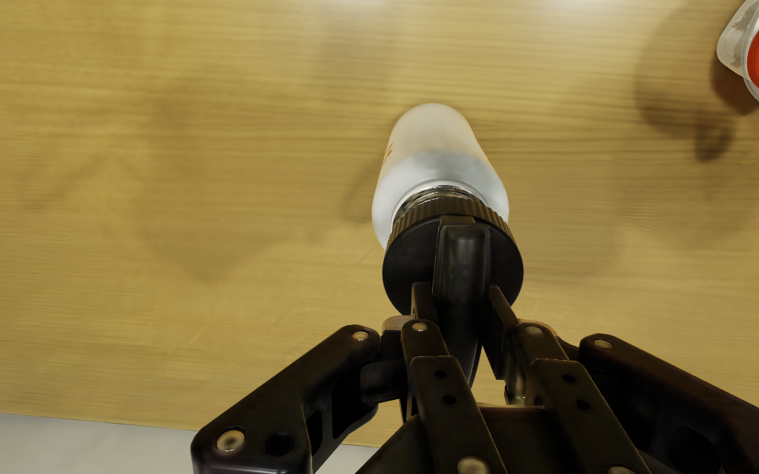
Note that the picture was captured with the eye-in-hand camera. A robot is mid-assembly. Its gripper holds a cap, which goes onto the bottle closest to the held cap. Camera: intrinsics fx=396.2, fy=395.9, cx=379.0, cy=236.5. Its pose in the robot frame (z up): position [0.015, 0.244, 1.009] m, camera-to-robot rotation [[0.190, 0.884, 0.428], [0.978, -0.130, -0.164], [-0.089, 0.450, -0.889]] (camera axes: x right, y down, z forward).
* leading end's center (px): (449, 255)
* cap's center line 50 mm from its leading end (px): (454, 313)
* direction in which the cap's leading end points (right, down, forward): [0.11, -0.45, 0.89]
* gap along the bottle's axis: 2.05 cm
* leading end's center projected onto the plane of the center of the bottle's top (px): (446, 238)
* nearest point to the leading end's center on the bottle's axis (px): (445, 260)
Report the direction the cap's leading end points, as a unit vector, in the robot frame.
[0.00, 0.02, -1.00]
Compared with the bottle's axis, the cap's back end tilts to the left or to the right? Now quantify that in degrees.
left, 1°
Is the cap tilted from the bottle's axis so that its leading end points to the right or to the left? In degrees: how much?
right, 1°
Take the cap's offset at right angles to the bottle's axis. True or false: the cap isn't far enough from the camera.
True
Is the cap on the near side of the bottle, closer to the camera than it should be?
Yes
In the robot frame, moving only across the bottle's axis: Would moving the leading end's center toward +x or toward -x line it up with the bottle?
+x
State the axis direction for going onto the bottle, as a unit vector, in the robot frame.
[0.00, 0.00, -1.00]
